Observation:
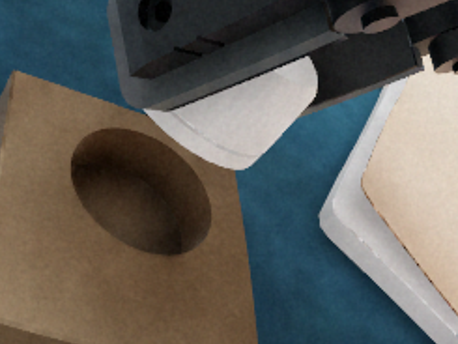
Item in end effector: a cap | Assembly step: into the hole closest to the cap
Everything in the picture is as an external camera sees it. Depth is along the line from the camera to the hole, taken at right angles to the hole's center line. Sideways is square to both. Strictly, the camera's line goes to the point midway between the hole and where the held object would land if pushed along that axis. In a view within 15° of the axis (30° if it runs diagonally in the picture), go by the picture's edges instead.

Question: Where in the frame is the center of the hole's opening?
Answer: (143, 188)
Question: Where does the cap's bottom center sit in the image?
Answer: (188, 107)
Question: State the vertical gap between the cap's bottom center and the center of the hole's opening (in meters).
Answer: 0.022 m
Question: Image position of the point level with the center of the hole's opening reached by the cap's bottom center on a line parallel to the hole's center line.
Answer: (135, 180)
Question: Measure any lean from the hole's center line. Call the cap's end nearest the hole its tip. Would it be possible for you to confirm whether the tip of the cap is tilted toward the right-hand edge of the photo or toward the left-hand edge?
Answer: It is tilted toward the left-hand edge.
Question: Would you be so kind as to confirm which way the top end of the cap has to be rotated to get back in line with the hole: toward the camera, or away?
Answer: Toward
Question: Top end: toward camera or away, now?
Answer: away
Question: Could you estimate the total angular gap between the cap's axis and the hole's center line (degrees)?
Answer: 11.1°
